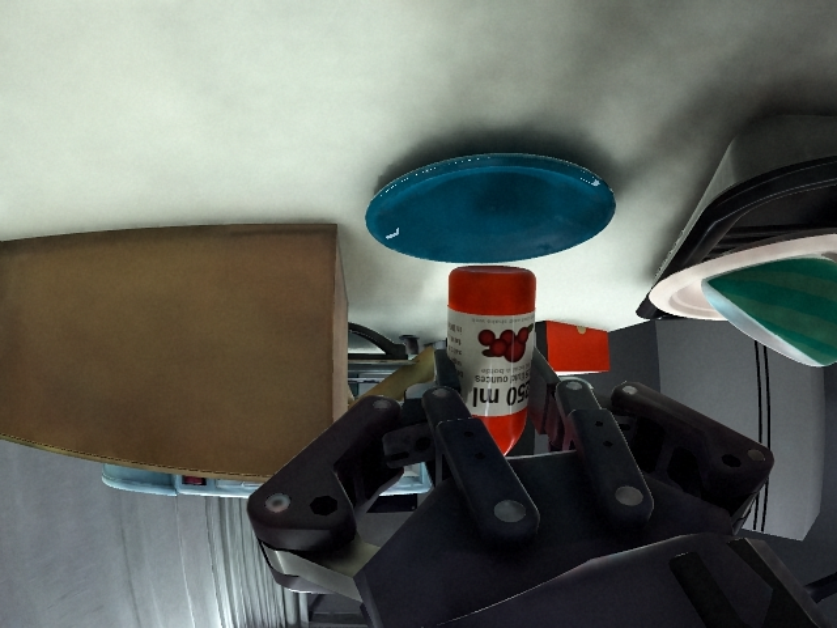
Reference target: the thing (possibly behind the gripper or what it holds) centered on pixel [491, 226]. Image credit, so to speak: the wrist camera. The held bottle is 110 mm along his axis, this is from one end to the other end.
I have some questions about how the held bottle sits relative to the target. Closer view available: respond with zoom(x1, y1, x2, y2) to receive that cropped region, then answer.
zoom(280, 60, 730, 510)
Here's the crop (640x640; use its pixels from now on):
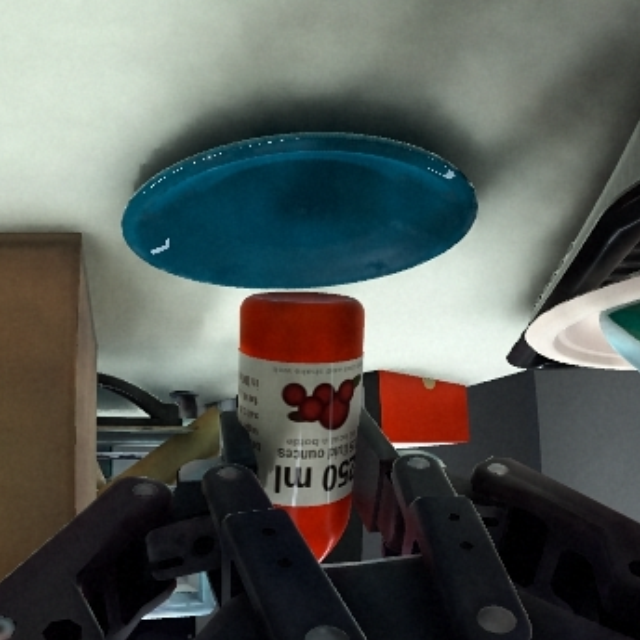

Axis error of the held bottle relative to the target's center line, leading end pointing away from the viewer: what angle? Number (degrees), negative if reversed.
-23

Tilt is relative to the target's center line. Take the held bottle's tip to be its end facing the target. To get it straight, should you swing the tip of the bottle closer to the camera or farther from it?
farther

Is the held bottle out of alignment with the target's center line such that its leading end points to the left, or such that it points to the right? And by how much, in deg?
5 degrees right
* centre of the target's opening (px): (301,236)
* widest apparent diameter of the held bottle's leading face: 118 px
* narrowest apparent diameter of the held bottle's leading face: 12 px
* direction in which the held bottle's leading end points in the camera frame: [0.00, -0.98, -0.22]

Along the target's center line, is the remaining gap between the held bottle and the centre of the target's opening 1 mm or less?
no
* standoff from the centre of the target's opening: 18 mm
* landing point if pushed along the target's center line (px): (298,235)
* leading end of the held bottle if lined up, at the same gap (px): (306,296)
